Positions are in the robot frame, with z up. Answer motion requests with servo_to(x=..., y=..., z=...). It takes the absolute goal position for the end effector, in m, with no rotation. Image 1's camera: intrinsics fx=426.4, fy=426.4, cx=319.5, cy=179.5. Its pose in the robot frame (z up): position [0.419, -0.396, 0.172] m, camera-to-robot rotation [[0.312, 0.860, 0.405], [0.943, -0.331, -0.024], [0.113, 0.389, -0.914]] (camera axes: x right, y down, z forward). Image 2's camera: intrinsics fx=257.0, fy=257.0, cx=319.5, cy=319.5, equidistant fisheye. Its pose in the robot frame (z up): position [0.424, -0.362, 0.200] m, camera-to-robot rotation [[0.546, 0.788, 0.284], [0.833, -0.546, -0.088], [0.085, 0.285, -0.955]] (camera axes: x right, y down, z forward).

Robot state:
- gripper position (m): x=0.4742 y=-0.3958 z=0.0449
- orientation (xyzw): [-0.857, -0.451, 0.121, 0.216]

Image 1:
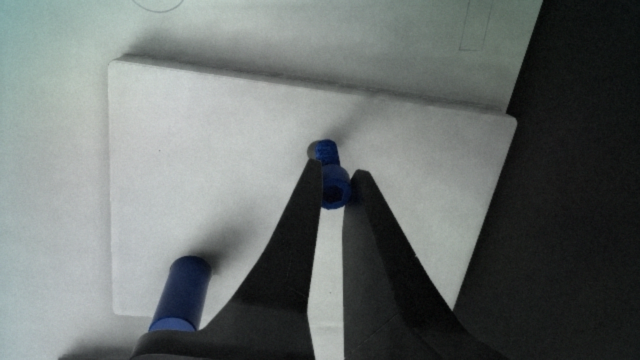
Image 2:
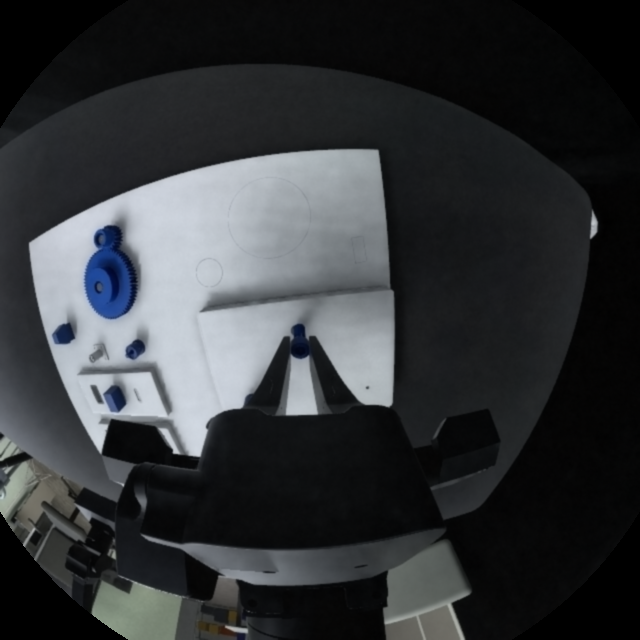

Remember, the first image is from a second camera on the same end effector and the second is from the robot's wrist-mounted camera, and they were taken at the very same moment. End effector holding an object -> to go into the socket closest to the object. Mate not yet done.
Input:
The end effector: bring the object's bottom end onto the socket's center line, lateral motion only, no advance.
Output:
servo_to(x=0.4756, y=-0.3986, z=0.0449)
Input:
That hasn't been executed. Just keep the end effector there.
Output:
servo_to(x=0.4742, y=-0.3958, z=0.0449)
